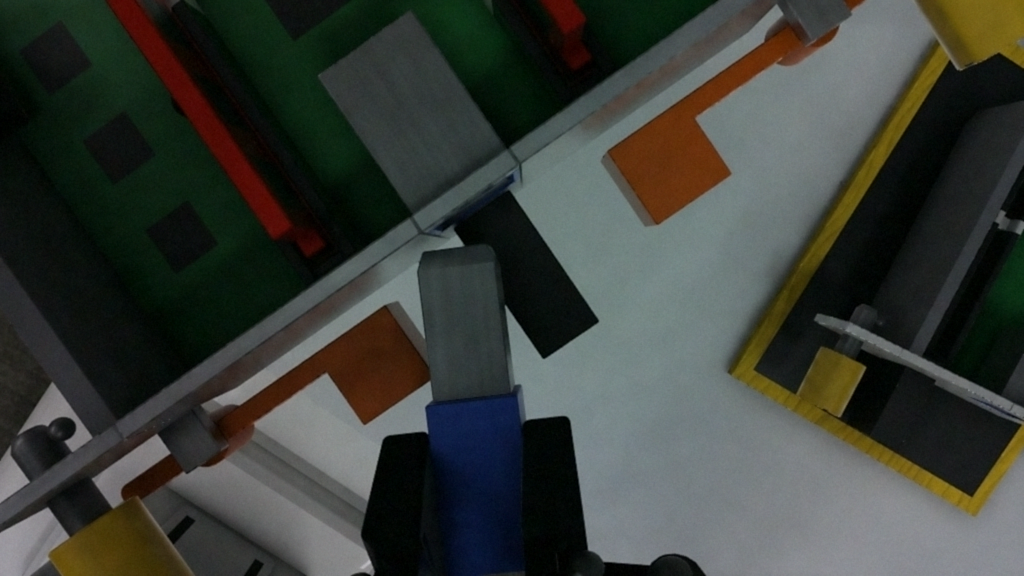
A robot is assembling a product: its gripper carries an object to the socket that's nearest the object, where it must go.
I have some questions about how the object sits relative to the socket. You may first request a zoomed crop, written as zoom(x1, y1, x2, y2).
zoom(260, 60, 700, 500)
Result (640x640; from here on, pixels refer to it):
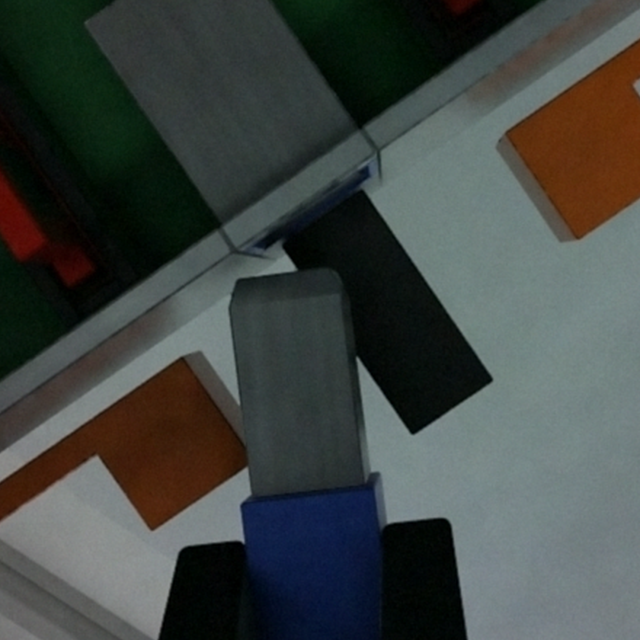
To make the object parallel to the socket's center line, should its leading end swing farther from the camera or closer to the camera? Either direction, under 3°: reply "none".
none
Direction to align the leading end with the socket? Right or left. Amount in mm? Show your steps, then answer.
Leading end at [287, 274], socket at [314, 209]
Gap along the axis ≈ 4.2 mm
Pushed straight in, it lands at [265, 242]
Its miss has a component of 59.2 px left
Scale that way ≈ 9.26 px/mm
Offset = 59.2 / 9.26 = 6.4 mm
Final answer: right, 6.4 mm
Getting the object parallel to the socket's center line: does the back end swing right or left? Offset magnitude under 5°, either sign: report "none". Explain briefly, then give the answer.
Leading end at [287, 274]
30 mm back along its center line: [321, 550]
If it were straight, that would be at [442, 502]
The difference has a component of 126.0 px left
At about 9.23 px/mm, that's 126.0 / 9.23 = 13.7 mm
Its back end leans asin(13.7 / 30) = 27° that way, so its leading end points right
Final answer: right
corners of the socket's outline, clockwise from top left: [258, 241], [363, 169], [365, 179], [270, 245]
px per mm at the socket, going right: 9.2
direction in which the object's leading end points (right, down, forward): [-0.12, -0.99, 0.01]
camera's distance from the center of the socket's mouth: 10.7 cm
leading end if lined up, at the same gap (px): [336, 241]
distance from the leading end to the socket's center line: 6.4 mm
